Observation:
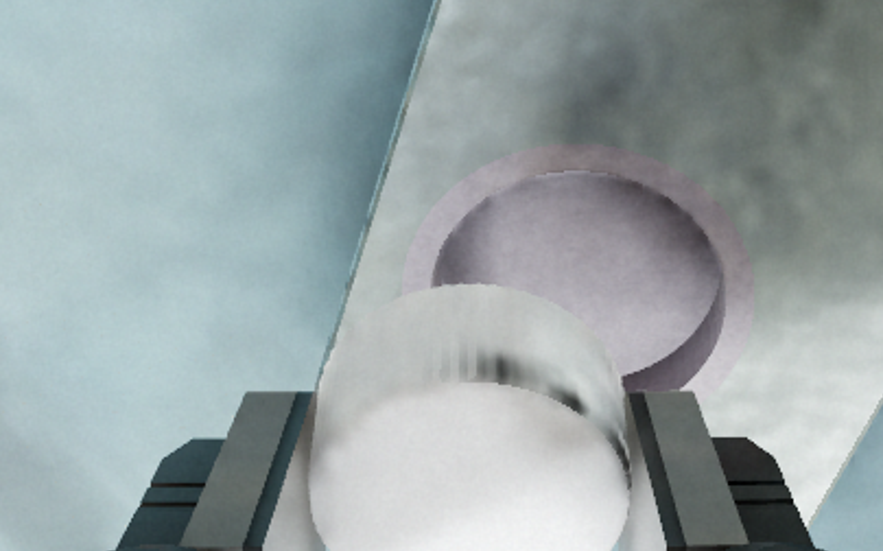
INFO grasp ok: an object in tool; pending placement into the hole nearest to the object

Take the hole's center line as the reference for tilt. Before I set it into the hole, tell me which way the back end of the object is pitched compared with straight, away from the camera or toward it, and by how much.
Away from the camera by 4.6°

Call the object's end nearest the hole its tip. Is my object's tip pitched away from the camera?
No.

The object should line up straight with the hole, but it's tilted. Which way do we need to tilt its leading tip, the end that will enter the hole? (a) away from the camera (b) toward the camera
a

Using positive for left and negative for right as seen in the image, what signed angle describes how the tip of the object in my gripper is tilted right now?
4.0°

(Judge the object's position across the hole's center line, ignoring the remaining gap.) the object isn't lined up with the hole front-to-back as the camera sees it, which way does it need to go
back, away from the camera

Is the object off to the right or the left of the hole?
It's off to the left.

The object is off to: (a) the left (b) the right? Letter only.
a

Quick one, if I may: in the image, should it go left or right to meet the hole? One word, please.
right
